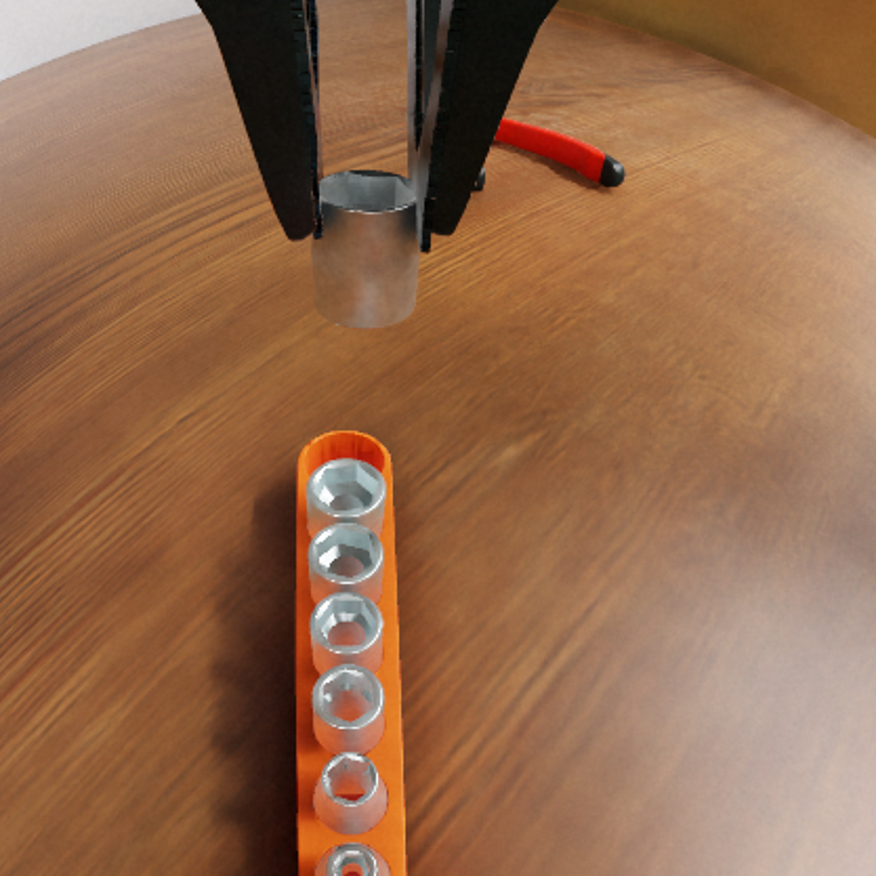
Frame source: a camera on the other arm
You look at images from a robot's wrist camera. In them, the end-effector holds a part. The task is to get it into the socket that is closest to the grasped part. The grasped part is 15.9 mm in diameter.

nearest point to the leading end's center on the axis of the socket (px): [343, 295]
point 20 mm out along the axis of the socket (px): [343, 385]
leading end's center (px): [364, 302]

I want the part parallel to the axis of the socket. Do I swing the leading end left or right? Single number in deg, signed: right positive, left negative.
0

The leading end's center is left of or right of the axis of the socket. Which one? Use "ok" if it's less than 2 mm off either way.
right

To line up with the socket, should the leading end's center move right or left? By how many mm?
3.2 mm left
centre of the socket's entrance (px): [344, 460]

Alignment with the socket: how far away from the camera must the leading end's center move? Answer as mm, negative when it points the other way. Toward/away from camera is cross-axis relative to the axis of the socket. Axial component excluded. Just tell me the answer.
2.3
